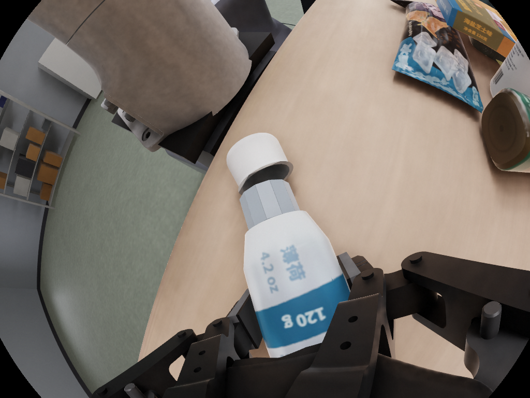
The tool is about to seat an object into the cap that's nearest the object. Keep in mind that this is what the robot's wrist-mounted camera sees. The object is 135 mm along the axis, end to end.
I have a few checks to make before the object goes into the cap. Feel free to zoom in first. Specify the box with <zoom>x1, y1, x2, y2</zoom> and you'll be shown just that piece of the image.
<zoom>140, 80, 440, 380</zoom>
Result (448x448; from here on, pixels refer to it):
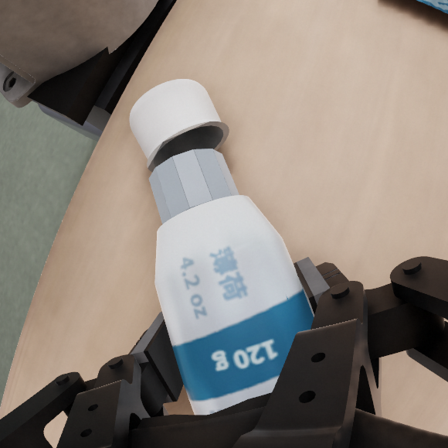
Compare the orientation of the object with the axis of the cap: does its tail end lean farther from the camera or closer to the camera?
closer
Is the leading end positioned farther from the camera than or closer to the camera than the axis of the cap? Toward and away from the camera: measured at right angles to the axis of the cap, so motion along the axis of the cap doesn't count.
closer
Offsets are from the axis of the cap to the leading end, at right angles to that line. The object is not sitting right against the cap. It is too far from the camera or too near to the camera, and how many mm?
Too near to the camera, by 3.8 mm.
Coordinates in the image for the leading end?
(186, 170)
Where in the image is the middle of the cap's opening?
(189, 149)
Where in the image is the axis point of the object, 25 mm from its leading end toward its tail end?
(206, 225)
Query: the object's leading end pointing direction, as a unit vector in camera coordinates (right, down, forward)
[-0.31, -0.86, 0.41]
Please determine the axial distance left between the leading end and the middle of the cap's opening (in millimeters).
9.5
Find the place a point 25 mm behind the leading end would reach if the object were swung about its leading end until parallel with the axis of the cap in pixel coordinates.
(212, 223)
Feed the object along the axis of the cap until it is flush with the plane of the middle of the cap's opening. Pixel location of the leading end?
(177, 151)
